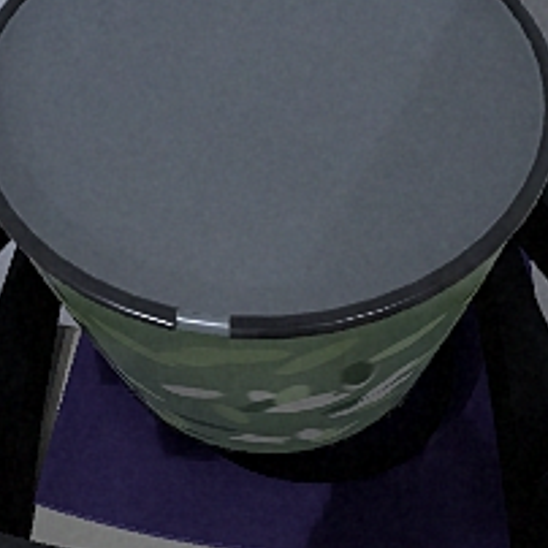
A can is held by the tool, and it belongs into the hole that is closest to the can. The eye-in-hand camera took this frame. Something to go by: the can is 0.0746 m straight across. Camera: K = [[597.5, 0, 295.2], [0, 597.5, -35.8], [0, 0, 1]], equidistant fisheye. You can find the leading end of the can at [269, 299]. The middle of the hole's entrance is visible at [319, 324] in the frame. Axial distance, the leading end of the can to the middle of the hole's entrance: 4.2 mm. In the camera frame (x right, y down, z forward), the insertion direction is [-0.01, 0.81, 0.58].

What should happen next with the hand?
Move the can 11.0 mm to the right and 4.3 mm toward the viewer. Then push it straight in.
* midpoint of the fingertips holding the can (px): [266, 157]
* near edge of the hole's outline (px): [316, 487]
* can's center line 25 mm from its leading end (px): [267, 248]
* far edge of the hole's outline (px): [320, 188]
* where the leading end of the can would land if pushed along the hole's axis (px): [269, 306]
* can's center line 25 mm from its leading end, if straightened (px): [266, 249]
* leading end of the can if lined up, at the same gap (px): [319, 318]
